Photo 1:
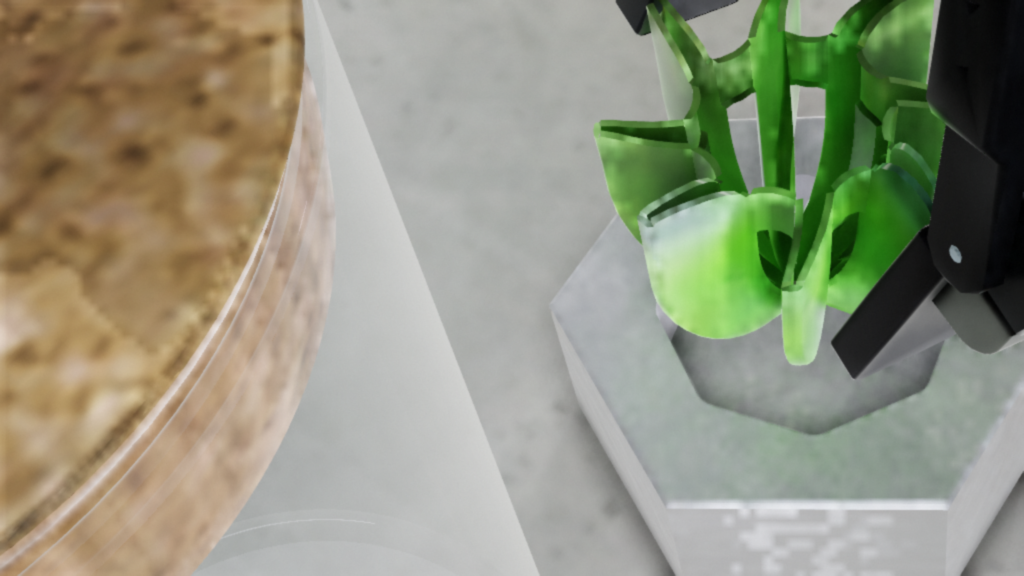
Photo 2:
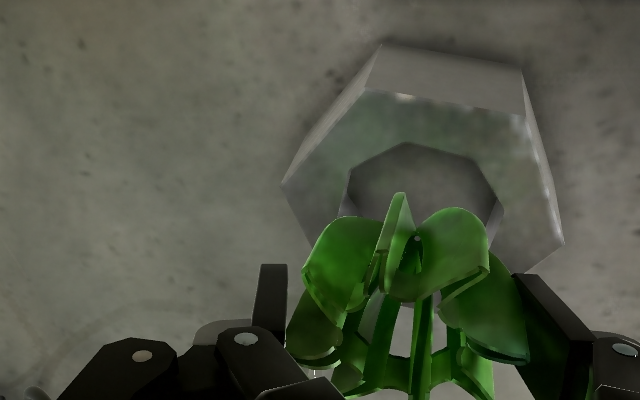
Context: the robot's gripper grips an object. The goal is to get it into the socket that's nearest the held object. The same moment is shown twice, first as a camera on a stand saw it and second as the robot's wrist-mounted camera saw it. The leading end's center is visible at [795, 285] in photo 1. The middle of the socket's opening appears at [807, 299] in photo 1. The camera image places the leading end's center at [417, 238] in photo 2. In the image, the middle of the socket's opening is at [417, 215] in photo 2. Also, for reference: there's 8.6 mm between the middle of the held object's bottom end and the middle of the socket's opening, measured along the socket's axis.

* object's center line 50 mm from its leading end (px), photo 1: [789, 102]
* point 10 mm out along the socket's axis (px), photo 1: [804, 269]
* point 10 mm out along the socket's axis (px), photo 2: [414, 234]
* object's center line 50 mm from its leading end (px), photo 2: [397, 354]
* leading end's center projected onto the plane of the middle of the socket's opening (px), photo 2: [419, 222]
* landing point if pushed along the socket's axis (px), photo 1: [798, 310]
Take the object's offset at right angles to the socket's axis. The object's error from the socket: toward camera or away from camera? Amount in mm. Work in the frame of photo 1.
Toward camera, 2 mm.
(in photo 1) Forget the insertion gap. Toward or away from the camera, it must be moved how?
Away from the camera
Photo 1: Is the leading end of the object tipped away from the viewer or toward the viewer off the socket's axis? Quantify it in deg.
toward, 2°
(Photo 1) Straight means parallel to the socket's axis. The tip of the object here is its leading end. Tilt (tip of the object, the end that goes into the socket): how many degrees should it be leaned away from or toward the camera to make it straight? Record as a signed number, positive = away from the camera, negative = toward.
2°
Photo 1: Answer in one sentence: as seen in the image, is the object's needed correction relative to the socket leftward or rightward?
Its needed correction is rightward.
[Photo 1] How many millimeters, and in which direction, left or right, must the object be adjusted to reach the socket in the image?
2 mm, right
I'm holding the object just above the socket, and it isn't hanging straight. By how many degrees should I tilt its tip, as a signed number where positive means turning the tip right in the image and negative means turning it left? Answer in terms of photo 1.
2°
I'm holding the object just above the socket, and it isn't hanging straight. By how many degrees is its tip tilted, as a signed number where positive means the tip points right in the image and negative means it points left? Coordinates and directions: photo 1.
-2°
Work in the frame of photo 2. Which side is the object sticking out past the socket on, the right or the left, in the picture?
right
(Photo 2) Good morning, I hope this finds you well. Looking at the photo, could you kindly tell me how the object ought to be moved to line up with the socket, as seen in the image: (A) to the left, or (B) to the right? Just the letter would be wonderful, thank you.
A
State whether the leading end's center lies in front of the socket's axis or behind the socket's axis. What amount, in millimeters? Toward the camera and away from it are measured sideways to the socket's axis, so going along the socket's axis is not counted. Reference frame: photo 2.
behind, 2 mm
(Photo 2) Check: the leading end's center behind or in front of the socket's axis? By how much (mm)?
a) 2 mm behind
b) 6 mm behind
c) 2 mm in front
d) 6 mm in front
a
